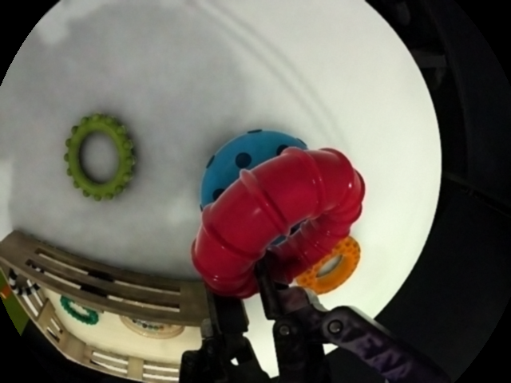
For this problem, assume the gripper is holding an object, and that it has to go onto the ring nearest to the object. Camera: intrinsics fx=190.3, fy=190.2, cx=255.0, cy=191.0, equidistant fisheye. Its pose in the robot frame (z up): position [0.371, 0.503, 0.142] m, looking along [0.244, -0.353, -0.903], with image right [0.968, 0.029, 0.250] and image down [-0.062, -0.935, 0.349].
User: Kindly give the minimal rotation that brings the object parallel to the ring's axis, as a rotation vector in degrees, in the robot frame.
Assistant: [-19, -14, 0]
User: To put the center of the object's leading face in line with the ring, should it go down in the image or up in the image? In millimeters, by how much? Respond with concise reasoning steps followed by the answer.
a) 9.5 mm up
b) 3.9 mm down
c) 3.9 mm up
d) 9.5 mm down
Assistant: Leading end at (273, 216), ring at (271, 202)
Gap along the axis ≈ 25.7 mm
Pushed straight on, it lands at (260, 198)
Its miss has a component of 5.2 px up in the image
Scale that way ≈ 1.34 px/mm
Offset = 5.2 / 1.34 = 3.9 mm
Answer: b
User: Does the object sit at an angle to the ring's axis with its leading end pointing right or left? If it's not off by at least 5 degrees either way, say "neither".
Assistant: Left
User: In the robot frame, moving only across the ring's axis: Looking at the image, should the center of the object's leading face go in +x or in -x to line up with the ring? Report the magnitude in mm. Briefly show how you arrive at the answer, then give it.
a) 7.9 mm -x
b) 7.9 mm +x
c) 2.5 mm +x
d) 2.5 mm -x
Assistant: Move right ≈ 7.8 mm, along [1.00, 0.03, 0.00]
Move down in the image ≈ 3.9 mm, along [0.03, -1.00, 0.00]
x: 7.8 × 1.0 + 3.9 × 0.03 = 7.9 mm
Answer: b
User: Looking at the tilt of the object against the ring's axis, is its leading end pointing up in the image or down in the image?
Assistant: Up
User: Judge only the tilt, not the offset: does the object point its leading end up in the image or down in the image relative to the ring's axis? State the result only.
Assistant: Up
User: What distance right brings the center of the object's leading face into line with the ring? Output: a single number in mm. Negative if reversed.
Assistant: 7.8
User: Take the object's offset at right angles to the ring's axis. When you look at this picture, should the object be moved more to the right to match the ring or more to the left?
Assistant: right
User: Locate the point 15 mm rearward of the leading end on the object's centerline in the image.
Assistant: (287, 235)
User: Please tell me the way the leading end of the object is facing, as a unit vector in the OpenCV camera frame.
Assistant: [-0.44, -0.61, 0.66]
